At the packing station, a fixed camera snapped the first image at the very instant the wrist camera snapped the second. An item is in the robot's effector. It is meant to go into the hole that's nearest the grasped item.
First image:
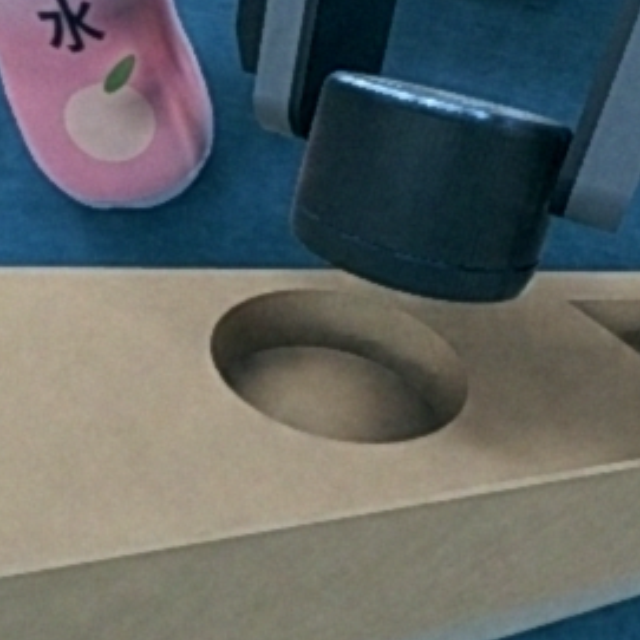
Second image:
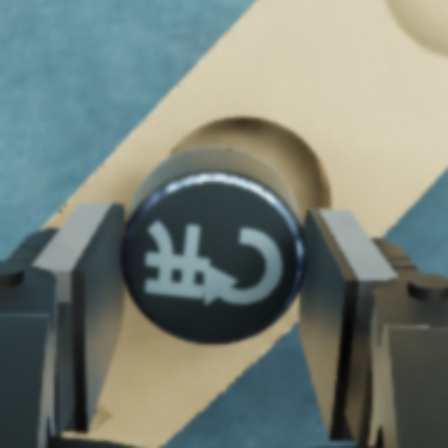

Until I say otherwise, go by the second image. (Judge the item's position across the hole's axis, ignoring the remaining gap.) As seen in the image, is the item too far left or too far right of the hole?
Too far left
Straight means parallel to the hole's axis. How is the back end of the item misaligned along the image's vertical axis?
Tilted down
